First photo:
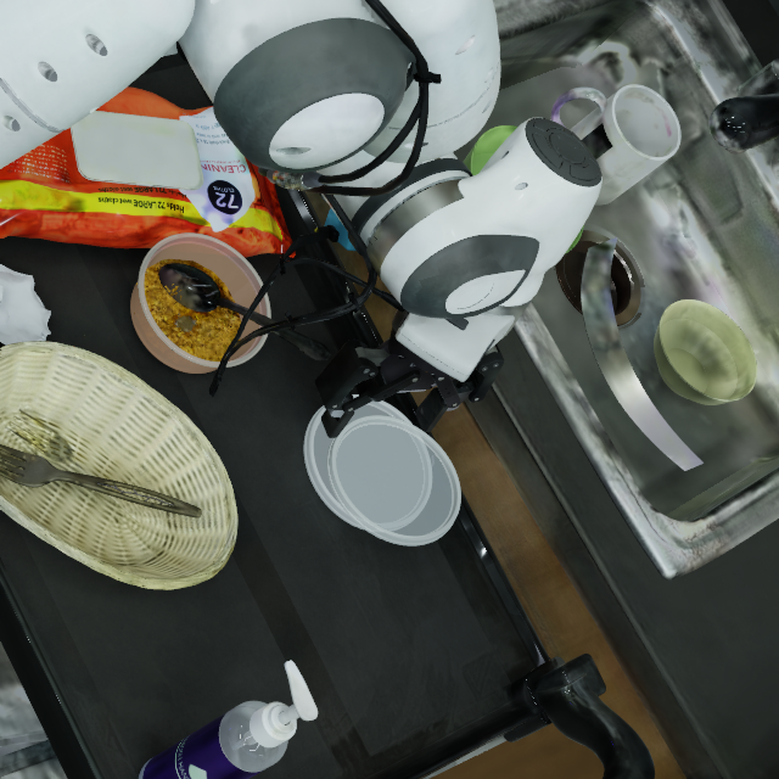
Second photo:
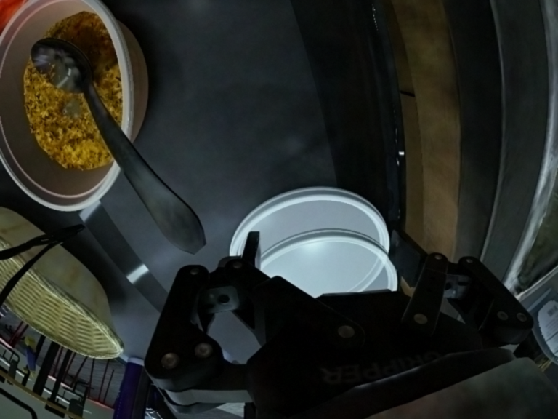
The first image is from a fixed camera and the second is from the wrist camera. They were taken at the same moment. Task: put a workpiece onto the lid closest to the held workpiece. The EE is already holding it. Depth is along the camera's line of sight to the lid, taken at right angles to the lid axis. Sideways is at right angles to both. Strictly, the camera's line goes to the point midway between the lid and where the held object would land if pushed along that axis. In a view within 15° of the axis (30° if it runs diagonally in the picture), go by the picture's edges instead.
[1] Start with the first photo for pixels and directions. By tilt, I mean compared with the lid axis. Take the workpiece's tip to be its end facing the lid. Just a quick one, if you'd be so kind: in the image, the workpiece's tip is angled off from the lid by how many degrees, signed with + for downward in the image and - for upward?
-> +9°

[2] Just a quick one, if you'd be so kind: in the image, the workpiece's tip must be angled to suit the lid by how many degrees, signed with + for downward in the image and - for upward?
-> -9°

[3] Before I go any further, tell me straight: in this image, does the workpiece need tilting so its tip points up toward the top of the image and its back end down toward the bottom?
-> Yes

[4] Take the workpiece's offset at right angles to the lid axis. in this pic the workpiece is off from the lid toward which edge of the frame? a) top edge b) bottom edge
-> b

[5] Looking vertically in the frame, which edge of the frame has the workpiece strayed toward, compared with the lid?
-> The bottom edge

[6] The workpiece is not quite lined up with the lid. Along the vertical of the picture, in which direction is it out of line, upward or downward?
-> Downward
